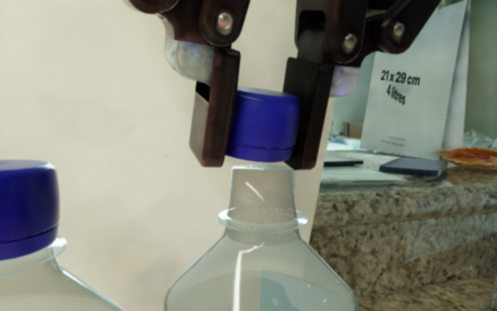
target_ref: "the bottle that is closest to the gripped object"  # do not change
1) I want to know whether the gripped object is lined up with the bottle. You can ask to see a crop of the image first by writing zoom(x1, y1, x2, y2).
zoom(150, 40, 320, 210)
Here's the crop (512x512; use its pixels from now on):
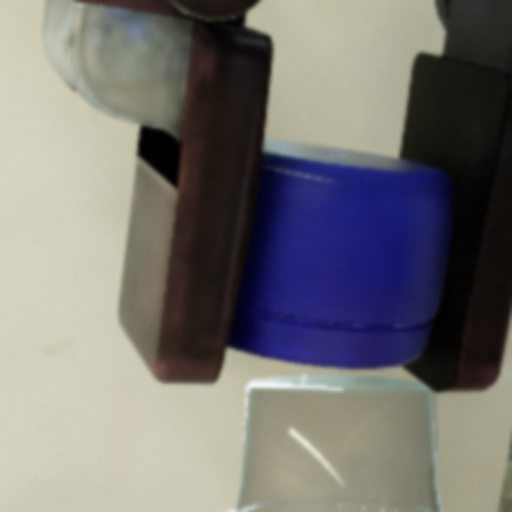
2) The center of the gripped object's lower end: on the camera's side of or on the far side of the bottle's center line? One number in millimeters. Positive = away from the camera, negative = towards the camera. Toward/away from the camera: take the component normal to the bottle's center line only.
-1.9
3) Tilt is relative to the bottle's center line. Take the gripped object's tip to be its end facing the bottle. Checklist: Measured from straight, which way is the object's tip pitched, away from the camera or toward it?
The tip is pitched 7.9° away from the camera.
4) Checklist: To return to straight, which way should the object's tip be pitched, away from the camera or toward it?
The tip should be pitched 7.9° toward the camera.
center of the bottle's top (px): [341, 385]
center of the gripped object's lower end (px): [305, 336]
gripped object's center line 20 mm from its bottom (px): [329, 169]
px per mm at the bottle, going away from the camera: 1.1
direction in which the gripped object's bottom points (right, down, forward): [-0.14, 0.96, 0.24]
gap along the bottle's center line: 6.1 mm
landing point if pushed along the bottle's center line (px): [304, 386]
